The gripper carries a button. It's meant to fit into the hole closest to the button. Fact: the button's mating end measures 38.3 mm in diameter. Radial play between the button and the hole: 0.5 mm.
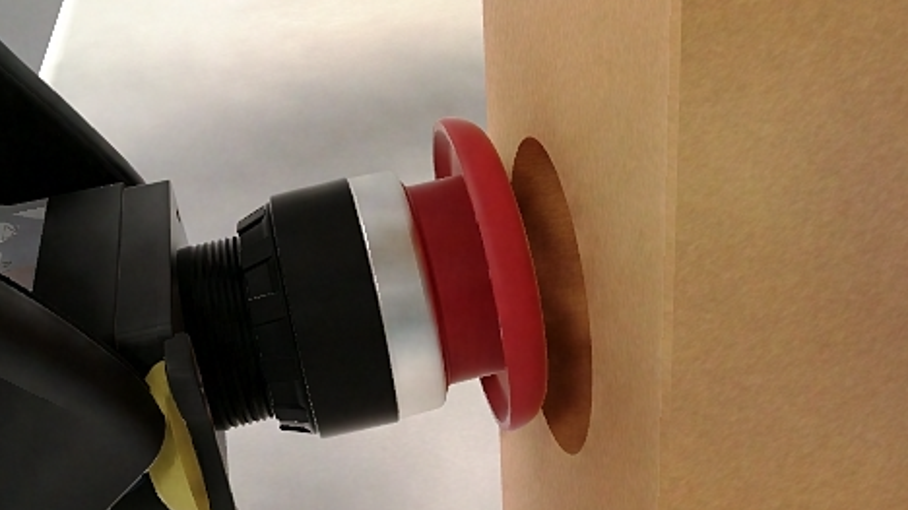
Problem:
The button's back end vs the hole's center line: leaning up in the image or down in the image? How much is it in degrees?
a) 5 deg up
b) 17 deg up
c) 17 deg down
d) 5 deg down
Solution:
d
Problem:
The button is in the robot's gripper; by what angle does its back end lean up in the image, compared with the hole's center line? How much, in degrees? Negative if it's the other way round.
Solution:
-5
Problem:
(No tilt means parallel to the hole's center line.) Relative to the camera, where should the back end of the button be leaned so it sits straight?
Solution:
Toward the camera
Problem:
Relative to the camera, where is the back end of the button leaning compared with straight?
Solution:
Away from the camera
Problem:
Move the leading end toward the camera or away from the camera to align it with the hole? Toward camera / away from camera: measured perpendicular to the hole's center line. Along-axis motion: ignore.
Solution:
Away
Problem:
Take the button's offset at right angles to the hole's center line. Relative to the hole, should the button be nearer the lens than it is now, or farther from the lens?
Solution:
Farther
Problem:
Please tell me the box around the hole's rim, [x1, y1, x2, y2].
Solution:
[509, 137, 592, 454]
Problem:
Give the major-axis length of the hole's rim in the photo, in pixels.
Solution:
320
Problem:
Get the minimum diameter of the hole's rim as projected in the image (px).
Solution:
70
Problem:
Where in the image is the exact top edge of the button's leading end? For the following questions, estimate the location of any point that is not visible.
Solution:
(483, 124)
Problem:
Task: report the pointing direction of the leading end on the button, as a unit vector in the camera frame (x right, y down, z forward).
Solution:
[0.96, -0.21, 0.19]
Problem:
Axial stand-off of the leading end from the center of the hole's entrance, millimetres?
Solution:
3.9 mm
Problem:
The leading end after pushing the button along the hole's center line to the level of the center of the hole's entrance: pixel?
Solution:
(546, 259)
